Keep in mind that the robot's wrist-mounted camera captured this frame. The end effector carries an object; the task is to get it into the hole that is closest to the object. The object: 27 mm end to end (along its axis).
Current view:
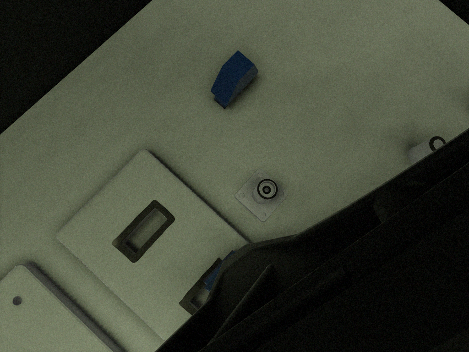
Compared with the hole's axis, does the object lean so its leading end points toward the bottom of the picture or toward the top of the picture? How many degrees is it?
Hard to tell from this view: somewhere between 54.0° up and 4.0° down. I'd look again from closer, or from another side.
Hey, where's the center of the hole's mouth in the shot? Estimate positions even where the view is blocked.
(213, 293)
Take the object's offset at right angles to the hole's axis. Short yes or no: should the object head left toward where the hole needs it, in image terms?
Yes
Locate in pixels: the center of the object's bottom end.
(224, 272)
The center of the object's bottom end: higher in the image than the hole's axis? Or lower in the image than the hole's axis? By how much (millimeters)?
higher, 8.2 mm
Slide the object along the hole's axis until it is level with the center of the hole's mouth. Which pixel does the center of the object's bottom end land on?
(223, 272)
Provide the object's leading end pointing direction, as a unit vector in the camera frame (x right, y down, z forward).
[-0.39, 0.05, 0.92]
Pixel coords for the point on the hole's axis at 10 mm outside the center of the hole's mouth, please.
(214, 295)
